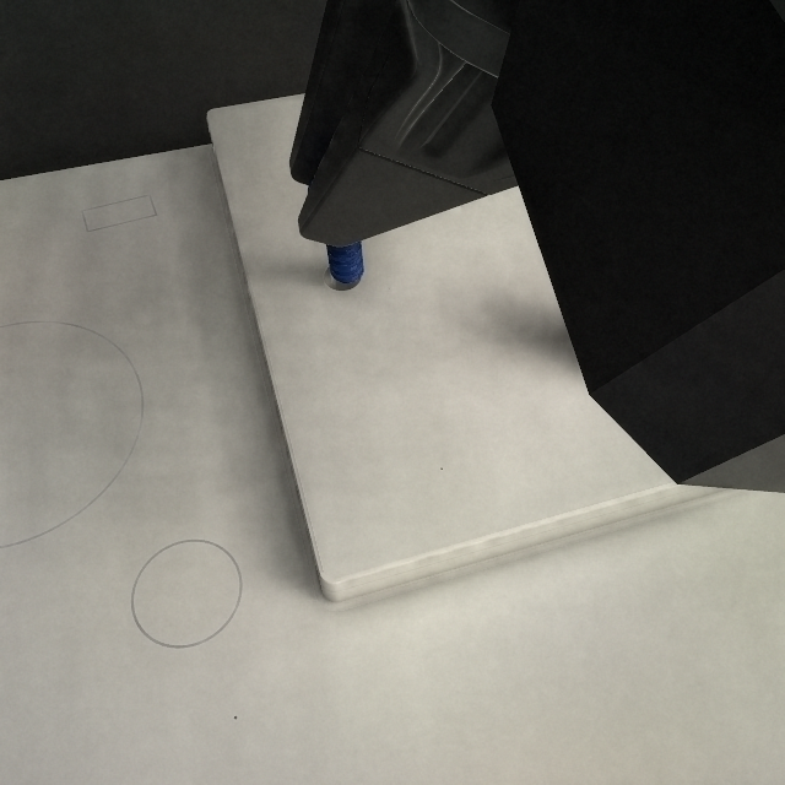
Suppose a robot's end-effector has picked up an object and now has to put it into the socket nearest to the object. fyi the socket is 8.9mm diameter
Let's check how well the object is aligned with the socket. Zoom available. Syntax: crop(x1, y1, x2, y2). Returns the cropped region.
crop(290, 220, 420, 350)
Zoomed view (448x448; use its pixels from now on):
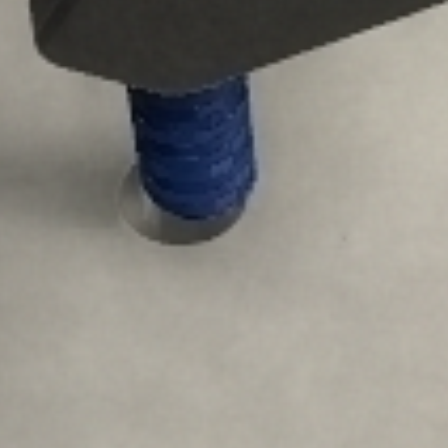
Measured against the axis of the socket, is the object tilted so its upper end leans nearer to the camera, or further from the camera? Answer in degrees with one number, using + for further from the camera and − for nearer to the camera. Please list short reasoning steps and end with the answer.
If it were straight, the object would be seen about 42° from end-on
It's seen about 37° from end-on
Its upper end leans 42 - 37 = 5° nearer to the camera, so its bottom points further from the camera
Final answer: -5
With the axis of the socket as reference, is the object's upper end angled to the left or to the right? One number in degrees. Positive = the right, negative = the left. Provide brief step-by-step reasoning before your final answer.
Bottom at (199, 176)
10 mm back along its center line: (187, 86)
If it were straight, that would be at (193, 75)
The difference has a component of 6.9 px to the left
At about 14.86 px/mm, that's 6.9 / 14.86 = 0.5 mm
Its upper end leans asin(0.5 / 10) = 3° that way, so its bottom points to the right
Final answer: -3
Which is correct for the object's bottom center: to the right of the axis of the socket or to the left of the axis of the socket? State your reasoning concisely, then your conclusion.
Bottom at (199, 176), socket at (181, 195)
Gap along the axis ≈ 3.1 mm
Pushed straight in, it lands at (200, 206)
Its miss has a component of 18.3 px to the right
Scale that way ≈ 13.89 px/mm
Offset = 18.3 / 13.89 = 1.3 mm
Final answer: Right
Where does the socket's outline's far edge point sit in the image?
(179, 148)
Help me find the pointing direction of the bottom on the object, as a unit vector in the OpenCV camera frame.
[0.02, 0.45, 0.89]
